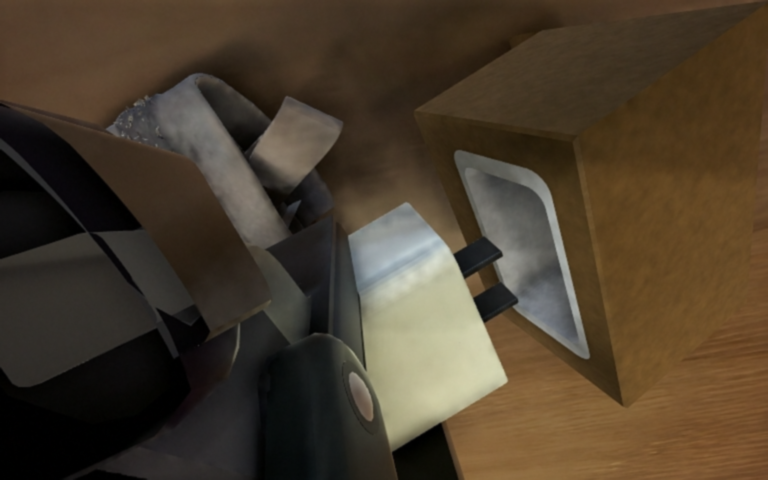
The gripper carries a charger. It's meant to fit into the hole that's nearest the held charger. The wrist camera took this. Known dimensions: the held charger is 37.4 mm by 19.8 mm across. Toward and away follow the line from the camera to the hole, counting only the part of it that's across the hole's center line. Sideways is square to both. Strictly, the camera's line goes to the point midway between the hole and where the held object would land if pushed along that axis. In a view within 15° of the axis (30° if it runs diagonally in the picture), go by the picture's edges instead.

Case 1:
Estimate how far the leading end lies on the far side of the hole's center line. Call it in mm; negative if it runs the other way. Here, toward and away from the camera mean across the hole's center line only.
-2.3

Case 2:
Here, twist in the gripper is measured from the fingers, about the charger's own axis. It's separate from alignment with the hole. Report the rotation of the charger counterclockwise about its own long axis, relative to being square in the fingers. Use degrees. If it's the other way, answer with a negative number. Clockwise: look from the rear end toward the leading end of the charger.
-8.2

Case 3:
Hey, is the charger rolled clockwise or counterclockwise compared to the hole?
Clockwise

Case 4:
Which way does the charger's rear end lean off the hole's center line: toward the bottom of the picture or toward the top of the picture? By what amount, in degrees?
Up, 5.7°

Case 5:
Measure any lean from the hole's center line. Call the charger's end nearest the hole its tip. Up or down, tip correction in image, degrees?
Up 5.7°

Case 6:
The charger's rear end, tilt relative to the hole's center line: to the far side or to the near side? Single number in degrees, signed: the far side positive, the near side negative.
6.4

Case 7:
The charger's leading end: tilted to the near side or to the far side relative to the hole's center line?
Near side
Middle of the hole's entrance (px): [522, 258]
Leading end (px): [502, 269]
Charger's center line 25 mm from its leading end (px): [387, 337]
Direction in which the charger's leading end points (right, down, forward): [0.86, -0.51, 0.04]
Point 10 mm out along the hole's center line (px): [482, 287]
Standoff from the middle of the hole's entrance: 5.5 mm
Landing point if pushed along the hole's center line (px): [524, 253]
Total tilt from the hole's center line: 8.5°
